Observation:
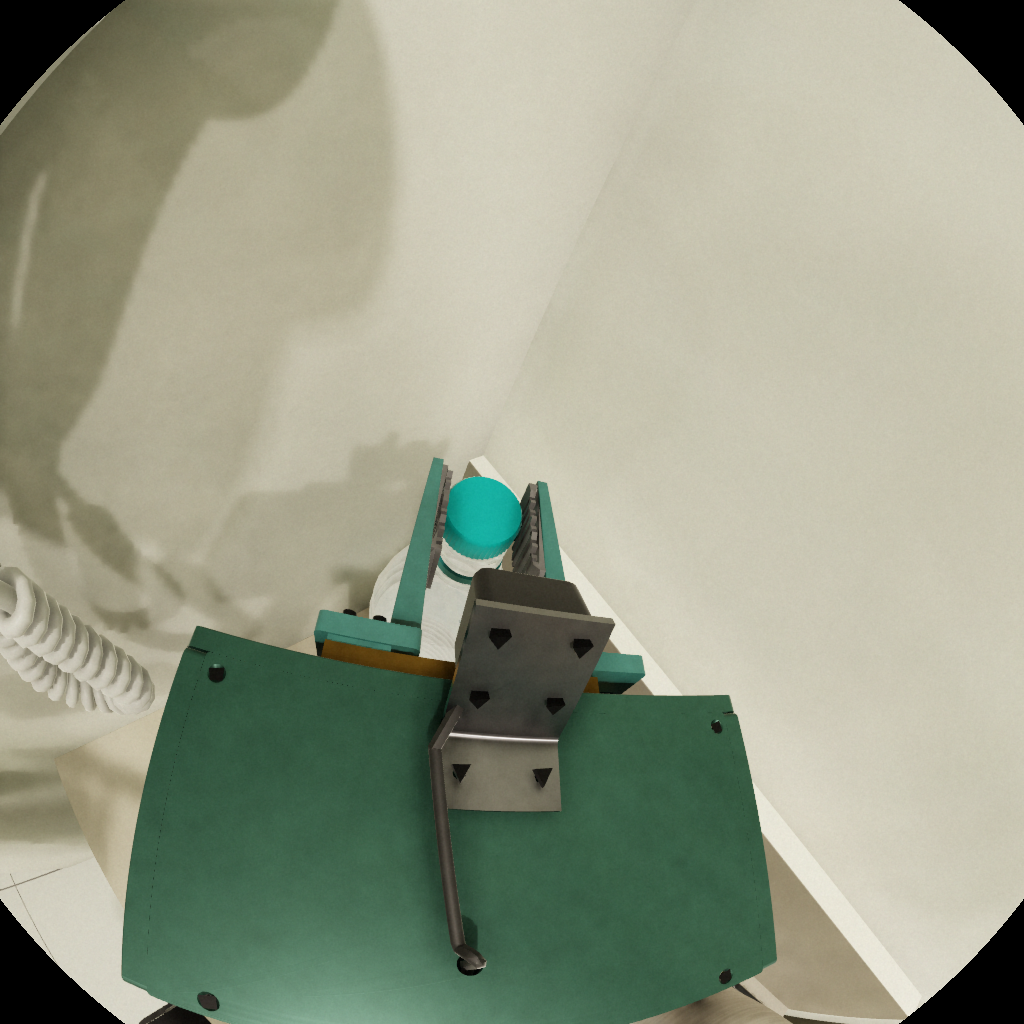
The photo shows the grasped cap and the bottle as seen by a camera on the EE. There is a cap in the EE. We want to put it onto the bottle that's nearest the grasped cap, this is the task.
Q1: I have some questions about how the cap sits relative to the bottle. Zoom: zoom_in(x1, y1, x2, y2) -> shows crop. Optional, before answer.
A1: zoom_in(420, 460, 540, 580)
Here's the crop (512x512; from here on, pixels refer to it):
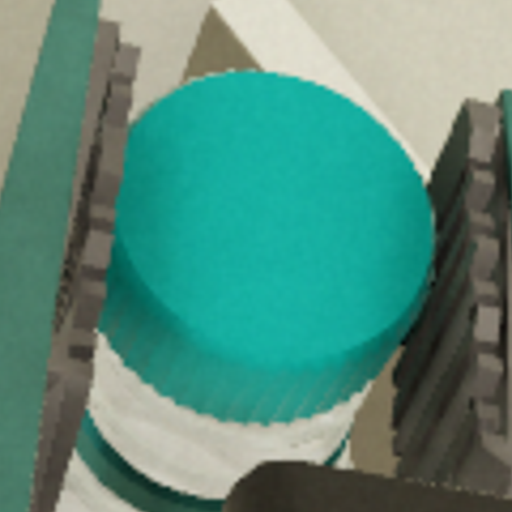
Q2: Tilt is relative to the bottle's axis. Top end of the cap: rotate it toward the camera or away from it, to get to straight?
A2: Away
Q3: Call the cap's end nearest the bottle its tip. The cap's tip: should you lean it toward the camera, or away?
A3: toward
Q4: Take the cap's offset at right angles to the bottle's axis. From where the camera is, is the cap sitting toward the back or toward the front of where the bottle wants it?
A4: back
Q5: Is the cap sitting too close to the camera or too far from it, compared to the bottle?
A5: Too far
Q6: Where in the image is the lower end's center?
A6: (245, 270)
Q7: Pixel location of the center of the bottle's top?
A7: (241, 317)
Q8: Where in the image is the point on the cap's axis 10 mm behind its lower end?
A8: (270, 219)
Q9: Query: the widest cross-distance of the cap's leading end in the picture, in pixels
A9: 338 px
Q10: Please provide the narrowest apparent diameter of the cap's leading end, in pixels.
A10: 290 px
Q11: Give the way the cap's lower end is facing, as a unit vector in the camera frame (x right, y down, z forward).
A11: [-0.29, 0.48, 0.83]
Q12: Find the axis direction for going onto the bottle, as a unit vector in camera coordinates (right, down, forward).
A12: [-0.32, 0.58, 0.74]
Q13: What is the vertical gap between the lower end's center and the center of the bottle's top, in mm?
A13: 3.5 mm
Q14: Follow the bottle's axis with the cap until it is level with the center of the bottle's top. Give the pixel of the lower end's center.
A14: (236, 290)
